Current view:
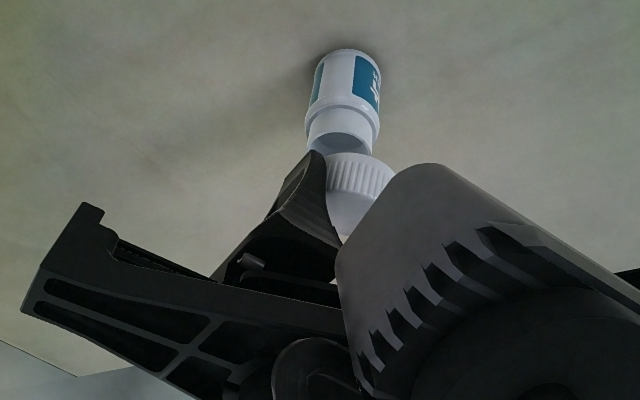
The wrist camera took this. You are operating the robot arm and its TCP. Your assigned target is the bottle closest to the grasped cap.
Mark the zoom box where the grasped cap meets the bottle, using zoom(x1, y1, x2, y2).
zoom(240, 0, 450, 210)
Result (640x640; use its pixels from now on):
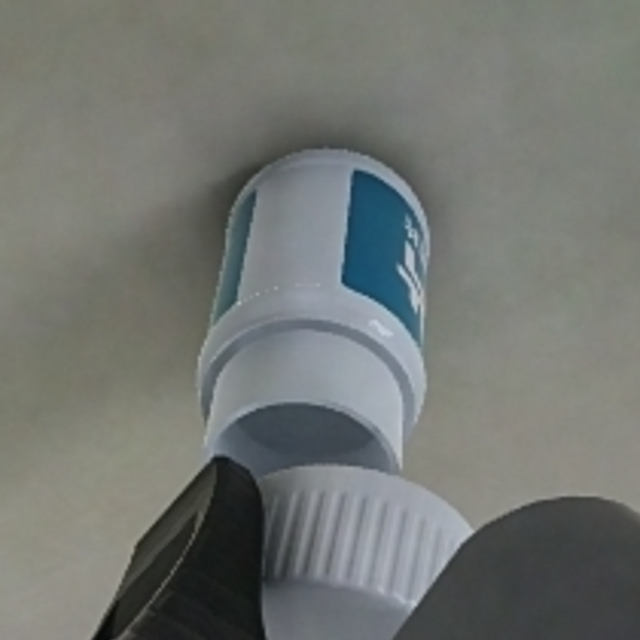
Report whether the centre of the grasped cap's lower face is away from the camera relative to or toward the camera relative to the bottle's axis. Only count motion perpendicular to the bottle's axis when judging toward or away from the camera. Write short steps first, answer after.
Leading end at (351, 547), bottle at (299, 476)
Gap along the axis ≈ 23.8 mm
Pushed straight on, it lands at (359, 436)
Its miss has a component of 45.0 px toward the camera
Scale that way ≈ 5.08 px/mm
Offset = 45.0 / 5.08 = 8.9 mm
Answer: toward
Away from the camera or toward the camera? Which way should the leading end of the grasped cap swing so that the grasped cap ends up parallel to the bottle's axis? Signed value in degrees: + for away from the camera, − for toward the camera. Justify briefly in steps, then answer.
Leading end at (351, 547)
10 mm back along its center line: (339, 607)
If it were straight, that would be at (347, 600)
The difference has a component of 9.6 px away from the camera
At about 5.22 px/mm, that's 9.6 / 5.22 = 1.8 mm
Its rear end leans asin(1.8 / 10) = 10° that way, so its leading end points toward the camera
Answer: 10
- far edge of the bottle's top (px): (294, 548)
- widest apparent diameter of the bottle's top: 202 px
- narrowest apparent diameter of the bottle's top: 151 px
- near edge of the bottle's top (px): (305, 395)
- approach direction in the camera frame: [0.11, -0.72, 0.68]
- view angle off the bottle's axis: 41 degrees
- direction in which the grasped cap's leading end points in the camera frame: [0.20, -0.82, 0.53]
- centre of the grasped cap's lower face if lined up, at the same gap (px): (286, 586)
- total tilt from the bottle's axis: 12 degrees
